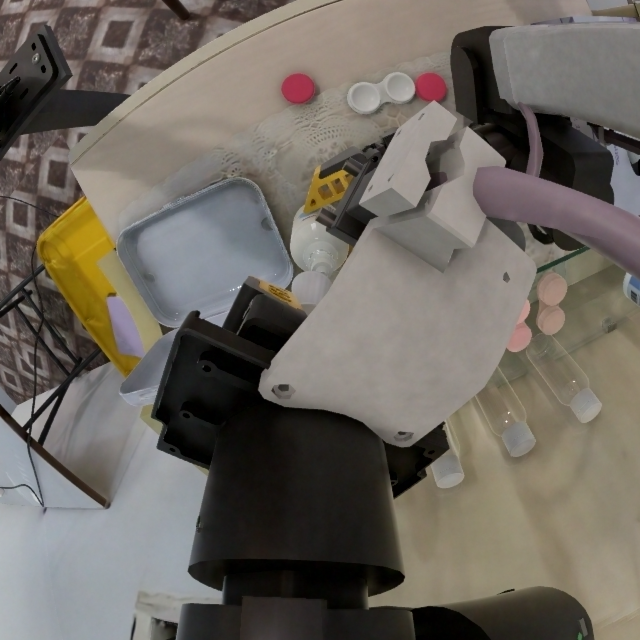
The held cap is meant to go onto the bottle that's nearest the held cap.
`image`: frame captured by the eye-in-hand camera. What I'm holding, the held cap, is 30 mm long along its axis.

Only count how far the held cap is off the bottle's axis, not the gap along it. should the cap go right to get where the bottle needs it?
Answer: yes
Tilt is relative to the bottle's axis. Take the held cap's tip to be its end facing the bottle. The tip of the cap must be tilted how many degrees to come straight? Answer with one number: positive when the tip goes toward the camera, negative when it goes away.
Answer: -6°
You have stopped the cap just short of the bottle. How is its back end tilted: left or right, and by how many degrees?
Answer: Left, 5°
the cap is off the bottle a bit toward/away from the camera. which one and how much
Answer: away, 5 mm
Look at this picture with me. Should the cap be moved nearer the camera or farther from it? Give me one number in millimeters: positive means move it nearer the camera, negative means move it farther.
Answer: +5 mm
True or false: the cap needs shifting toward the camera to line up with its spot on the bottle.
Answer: True
